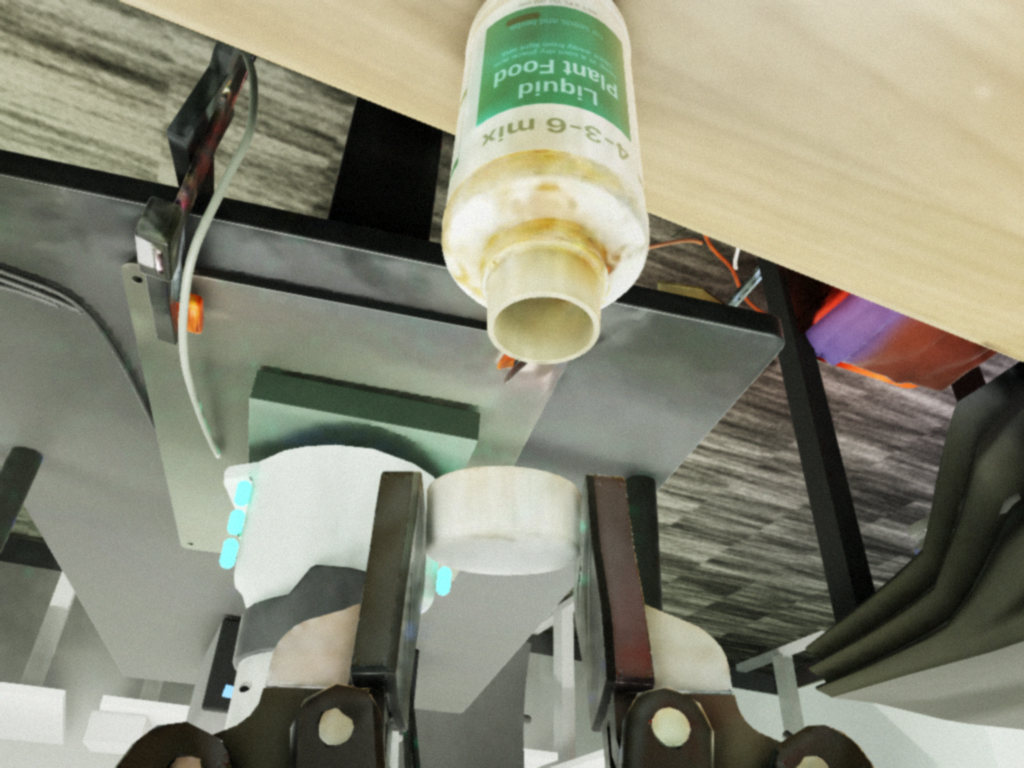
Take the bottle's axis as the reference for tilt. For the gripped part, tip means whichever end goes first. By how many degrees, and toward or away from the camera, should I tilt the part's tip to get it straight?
8 degrees, away from the camera.
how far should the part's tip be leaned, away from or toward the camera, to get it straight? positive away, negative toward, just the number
+8°
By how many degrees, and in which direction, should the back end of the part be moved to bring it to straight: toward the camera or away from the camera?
8°, toward the camera
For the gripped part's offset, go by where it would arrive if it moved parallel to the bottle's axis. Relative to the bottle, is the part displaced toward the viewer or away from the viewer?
Away from the viewer
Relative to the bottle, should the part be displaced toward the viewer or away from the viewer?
Toward the viewer
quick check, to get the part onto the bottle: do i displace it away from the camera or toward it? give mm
toward the camera, 9 mm
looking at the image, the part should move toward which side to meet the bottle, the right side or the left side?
the right side
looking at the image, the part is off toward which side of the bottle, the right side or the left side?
the left side
